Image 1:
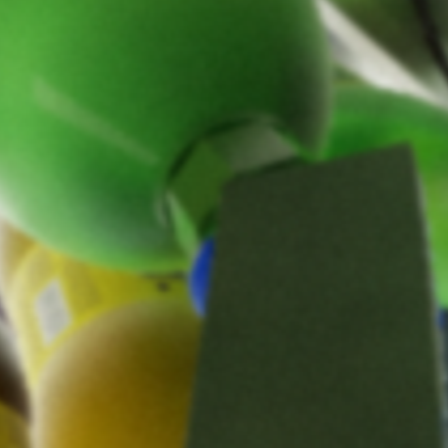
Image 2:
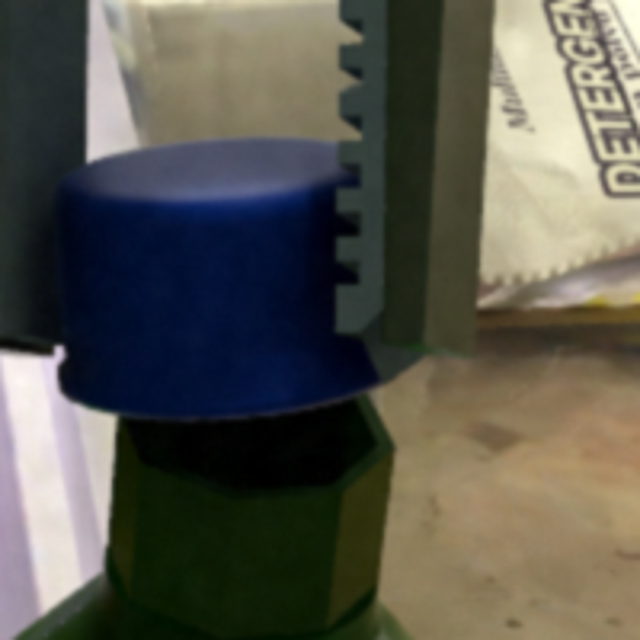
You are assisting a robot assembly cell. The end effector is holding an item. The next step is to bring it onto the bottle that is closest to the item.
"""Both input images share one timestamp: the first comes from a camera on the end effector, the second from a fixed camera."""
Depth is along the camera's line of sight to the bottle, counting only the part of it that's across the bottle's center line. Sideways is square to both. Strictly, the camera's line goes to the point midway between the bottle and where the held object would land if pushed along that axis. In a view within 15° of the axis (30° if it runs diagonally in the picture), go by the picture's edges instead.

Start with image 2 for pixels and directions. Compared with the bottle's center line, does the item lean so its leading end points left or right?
right
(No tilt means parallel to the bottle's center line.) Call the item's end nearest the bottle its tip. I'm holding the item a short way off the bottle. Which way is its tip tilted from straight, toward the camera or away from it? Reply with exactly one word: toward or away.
toward
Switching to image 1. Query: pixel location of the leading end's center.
(297, 263)
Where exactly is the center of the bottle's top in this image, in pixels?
(277, 234)
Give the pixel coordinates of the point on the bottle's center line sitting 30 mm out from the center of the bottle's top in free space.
(378, 343)
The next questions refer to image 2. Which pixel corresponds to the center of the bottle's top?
(256, 425)
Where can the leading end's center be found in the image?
(235, 368)
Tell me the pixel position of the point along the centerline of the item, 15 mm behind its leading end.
(221, 205)
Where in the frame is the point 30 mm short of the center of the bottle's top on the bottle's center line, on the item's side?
(287, 128)
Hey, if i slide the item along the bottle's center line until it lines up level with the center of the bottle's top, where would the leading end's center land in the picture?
(230, 419)
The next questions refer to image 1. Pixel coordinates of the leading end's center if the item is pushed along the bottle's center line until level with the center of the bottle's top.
(282, 246)
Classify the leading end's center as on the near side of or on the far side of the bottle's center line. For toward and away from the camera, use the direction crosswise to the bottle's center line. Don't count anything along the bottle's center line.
far side
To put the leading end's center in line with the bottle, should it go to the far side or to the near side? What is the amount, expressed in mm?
near side, 2 mm
